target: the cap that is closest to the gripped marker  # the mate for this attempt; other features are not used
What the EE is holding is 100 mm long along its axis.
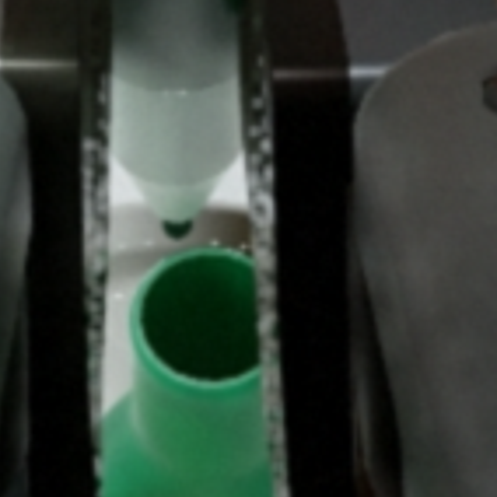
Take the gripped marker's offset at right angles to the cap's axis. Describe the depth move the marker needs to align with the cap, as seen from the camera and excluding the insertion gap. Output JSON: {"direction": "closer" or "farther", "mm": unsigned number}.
{"direction": "farther", "mm": 2}

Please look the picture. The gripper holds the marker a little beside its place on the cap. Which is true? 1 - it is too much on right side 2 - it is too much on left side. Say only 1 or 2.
2

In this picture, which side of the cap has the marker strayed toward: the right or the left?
It has strayed toward the left.

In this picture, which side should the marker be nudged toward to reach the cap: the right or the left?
It should be nudged toward the right.
